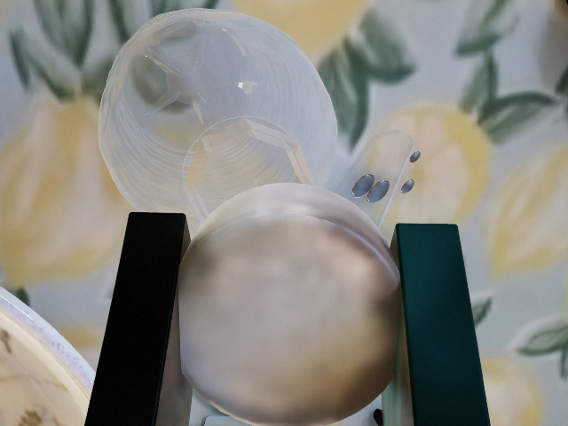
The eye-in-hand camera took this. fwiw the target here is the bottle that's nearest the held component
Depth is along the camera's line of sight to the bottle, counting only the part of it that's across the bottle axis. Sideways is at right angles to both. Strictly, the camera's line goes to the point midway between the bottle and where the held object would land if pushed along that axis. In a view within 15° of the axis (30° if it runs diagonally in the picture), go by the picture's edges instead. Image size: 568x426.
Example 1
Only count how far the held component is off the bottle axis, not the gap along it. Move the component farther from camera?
No
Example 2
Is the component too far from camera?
Yes
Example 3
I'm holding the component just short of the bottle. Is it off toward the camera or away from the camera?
It's off away from the camera.
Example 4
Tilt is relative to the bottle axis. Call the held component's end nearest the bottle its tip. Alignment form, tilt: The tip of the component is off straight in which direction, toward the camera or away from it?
The tip is off straight by 7° away from the camera.
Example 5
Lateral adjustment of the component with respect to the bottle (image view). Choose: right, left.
Right
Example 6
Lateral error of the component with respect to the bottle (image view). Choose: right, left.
Left
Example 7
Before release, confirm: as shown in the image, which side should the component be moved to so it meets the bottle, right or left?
Right
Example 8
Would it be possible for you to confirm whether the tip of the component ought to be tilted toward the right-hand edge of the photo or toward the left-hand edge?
It ought to be tilted toward the left-hand edge.
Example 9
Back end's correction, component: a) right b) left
a
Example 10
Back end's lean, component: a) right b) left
b
